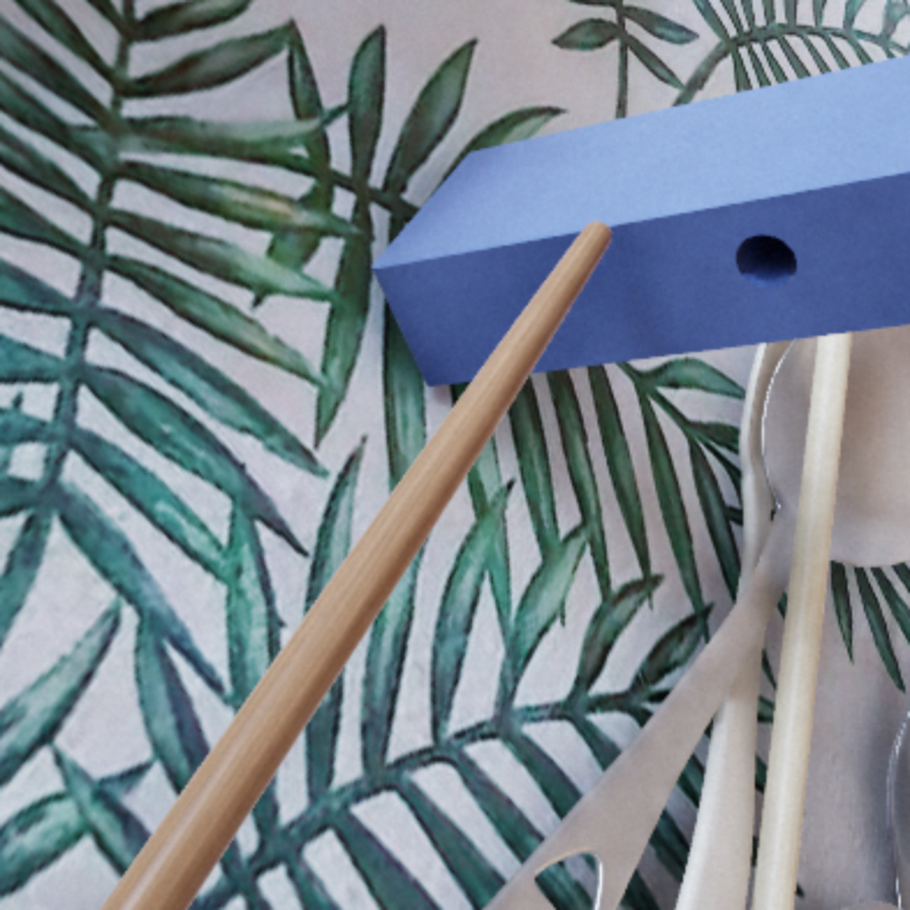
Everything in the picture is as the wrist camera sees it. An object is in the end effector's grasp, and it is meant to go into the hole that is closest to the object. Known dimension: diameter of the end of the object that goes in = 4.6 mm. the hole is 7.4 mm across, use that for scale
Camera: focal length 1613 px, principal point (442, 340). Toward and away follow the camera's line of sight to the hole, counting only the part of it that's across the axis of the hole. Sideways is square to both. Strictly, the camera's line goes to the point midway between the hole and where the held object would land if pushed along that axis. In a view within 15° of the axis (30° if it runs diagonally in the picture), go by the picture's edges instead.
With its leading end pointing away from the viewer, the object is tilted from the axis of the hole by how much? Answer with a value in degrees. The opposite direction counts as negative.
-2
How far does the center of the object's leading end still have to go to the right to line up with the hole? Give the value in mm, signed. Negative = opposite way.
+19.0
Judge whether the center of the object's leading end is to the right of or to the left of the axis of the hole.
left
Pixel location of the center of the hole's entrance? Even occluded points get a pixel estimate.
(766, 261)
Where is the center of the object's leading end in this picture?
(600, 230)
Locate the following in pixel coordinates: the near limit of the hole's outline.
(780, 239)
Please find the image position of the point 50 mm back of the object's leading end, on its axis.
(427, 488)
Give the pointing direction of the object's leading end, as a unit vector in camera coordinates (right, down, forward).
[0.41, -0.56, 0.72]
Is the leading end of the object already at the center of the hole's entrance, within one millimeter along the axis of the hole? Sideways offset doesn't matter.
no
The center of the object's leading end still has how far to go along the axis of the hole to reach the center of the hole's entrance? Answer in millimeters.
3.9 mm
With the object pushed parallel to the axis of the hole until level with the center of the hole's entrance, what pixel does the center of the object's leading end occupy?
(611, 215)
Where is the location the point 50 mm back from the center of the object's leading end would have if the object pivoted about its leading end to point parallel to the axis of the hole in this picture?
(432, 479)
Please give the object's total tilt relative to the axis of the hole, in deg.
2°
